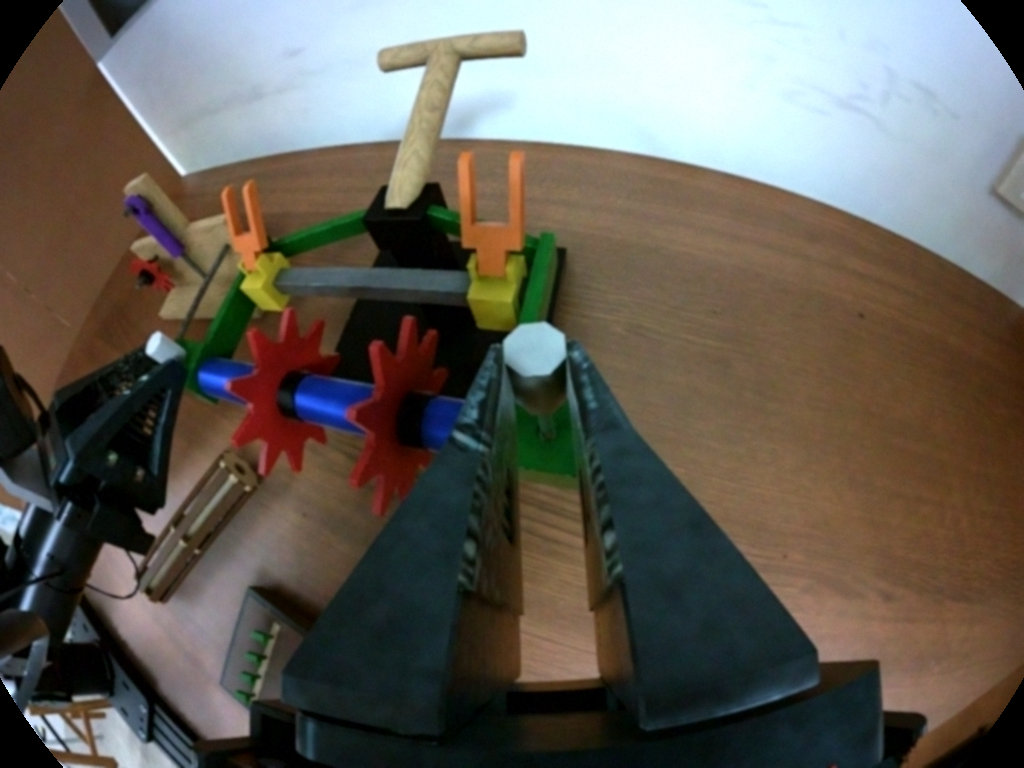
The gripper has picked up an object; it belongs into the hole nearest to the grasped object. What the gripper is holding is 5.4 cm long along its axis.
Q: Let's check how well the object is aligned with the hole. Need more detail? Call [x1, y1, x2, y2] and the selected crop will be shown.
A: [500, 370, 600, 470]
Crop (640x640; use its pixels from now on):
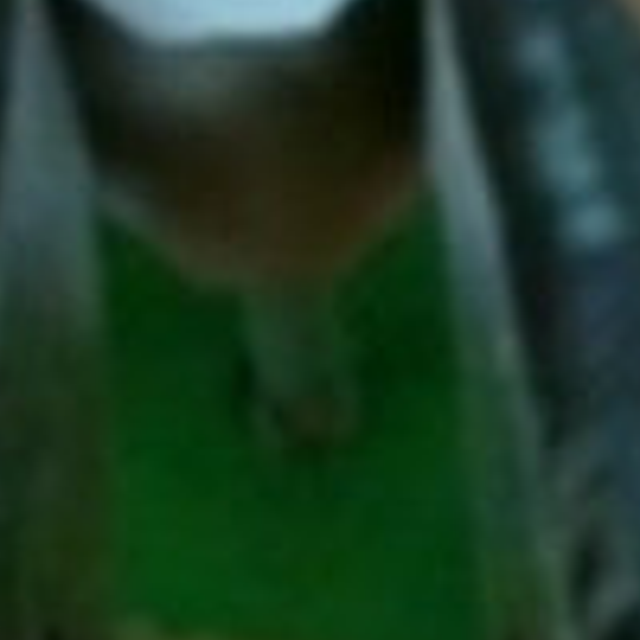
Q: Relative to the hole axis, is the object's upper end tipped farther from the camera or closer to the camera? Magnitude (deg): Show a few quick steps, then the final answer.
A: If it were straight, the object would be seen about 17° from end-on
It's seen about 20° from end-on
Its upper end leans 20 - 17 = 3° farther from the camera, so its lower end points closer to the camera
=> Farther, 3°
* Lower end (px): (304, 395)
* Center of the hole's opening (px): (304, 397)
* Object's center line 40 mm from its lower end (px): (250, 46)
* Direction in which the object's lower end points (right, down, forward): [0.13, 0.45, 0.88]
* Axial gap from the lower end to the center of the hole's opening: 1.2 mm
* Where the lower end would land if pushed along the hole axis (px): (305, 402)
